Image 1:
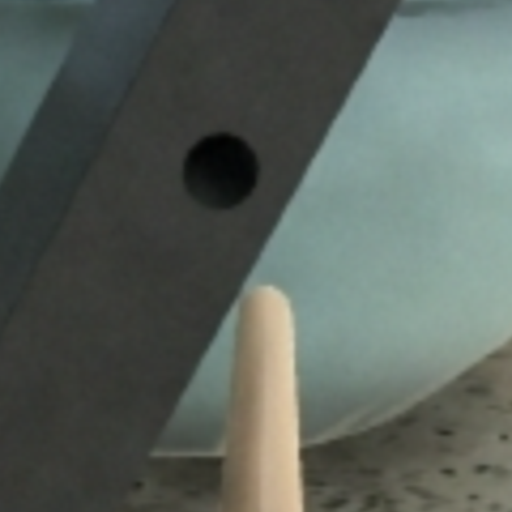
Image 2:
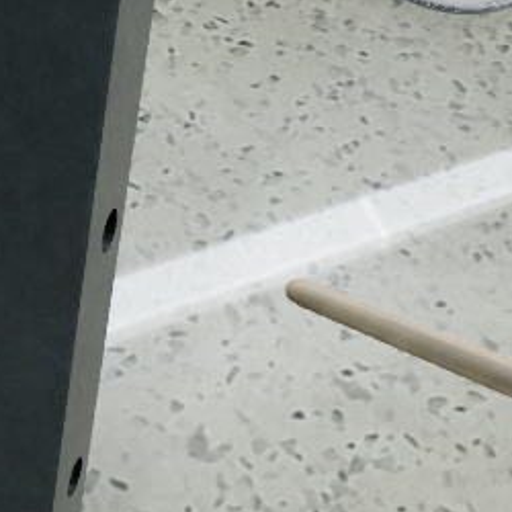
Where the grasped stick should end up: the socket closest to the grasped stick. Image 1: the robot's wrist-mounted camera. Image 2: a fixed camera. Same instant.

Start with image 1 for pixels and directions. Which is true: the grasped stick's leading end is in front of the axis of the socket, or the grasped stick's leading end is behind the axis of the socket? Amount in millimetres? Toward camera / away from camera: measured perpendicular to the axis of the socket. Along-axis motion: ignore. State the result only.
behind, 1.4 mm
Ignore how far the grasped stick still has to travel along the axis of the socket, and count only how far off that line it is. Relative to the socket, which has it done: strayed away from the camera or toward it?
away
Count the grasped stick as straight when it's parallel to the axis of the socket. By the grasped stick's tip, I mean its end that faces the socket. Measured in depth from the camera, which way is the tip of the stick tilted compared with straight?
Away from the camera
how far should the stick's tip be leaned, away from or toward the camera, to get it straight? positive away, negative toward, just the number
-3.4°
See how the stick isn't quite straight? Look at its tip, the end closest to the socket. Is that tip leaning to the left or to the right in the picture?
Right
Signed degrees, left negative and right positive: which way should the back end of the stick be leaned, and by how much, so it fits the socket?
+8.1°
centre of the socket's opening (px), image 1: [220, 171]
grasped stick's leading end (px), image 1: [264, 302]
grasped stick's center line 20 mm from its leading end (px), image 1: [262, 423]
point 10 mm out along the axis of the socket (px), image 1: [237, 214]
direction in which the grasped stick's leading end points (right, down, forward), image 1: [0.01, -0.33, 0.94]
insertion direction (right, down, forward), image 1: [-0.14, -0.34, 0.93]
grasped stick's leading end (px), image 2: [286, 286]
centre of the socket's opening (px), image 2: [109, 230]
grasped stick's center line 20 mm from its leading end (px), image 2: [427, 343]
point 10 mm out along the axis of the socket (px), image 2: [185, 251]
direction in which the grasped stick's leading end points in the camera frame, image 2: [-0.92, -0.38, 0.00]
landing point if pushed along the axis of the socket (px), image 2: [110, 237]
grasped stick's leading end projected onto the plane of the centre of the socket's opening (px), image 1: [221, 190]
